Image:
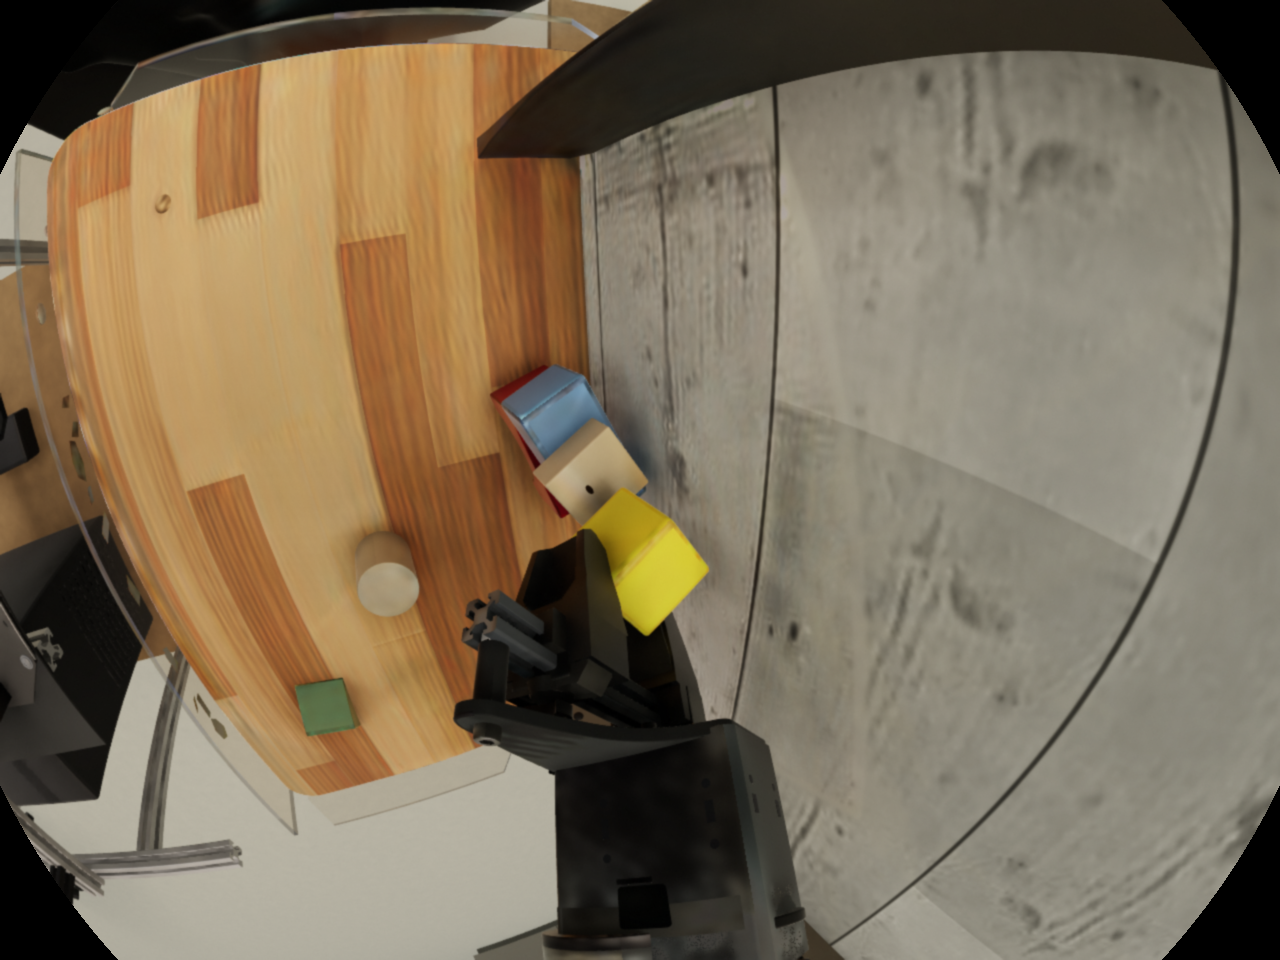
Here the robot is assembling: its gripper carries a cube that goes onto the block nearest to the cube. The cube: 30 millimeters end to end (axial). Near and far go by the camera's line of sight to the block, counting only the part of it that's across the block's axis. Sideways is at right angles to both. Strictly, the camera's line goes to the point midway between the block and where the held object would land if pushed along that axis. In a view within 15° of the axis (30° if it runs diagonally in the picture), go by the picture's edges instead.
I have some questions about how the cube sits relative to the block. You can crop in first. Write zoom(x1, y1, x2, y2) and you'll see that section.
zoom(450, 370, 740, 660)
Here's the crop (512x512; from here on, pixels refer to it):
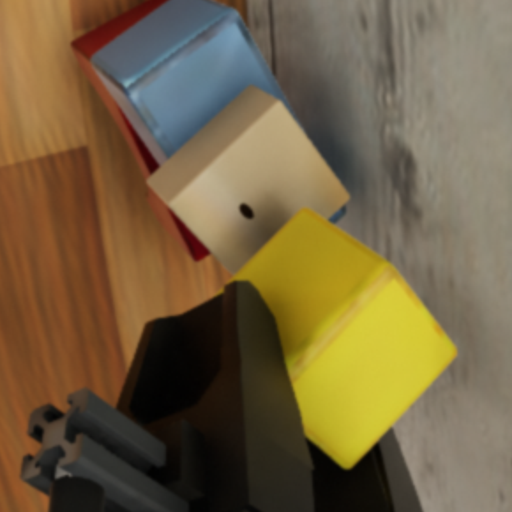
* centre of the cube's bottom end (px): (285, 301)
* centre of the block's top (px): (265, 201)
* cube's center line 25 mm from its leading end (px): (357, 364)
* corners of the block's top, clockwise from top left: (166, 205), (281, 98), (354, 198), (252, 296)
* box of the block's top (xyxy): [166, 98, 354, 296]
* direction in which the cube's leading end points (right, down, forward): [-0.53, -0.33, 0.78]
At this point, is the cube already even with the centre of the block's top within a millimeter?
no
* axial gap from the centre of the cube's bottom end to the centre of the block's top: 14.4 mm
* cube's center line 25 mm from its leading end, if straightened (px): (355, 368)
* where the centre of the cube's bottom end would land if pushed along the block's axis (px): (252, 269)
